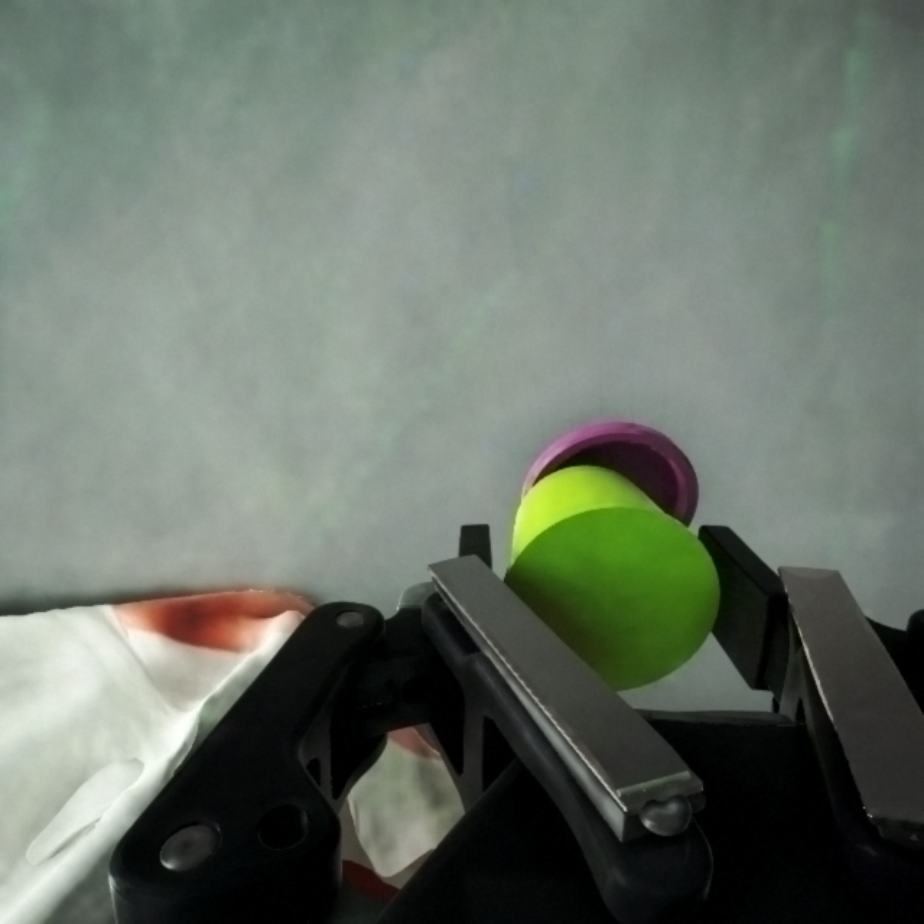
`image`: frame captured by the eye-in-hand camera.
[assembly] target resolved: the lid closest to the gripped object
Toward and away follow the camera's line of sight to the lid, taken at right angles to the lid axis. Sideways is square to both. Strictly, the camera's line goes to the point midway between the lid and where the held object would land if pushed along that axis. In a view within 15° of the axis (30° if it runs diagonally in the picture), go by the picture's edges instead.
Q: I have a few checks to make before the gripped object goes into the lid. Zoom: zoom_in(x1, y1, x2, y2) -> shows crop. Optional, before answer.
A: zoom_in(380, 310, 770, 700)
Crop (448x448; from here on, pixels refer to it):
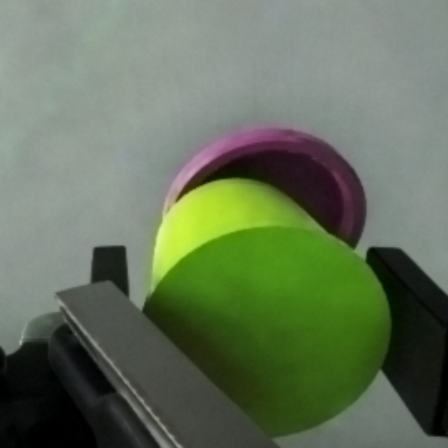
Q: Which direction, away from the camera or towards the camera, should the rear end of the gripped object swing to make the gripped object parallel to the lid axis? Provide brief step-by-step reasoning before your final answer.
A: If it were straight, the gripped object would be seen about 33° from end-on
It's seen about 24° from end-on
Its rear end leans 33 - 24 = 9° towards the camera, so its leading end points away from the camera
Final answer: away
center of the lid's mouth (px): (266, 225)
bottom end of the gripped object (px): (231, 245)
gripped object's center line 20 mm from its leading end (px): (247, 278)
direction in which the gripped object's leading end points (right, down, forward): [0.00, -0.28, 0.96]
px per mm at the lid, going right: 4.1
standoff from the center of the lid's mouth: 3.3 mm
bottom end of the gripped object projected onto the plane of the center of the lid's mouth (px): (228, 238)
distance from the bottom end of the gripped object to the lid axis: 9.9 mm
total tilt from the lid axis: 9°
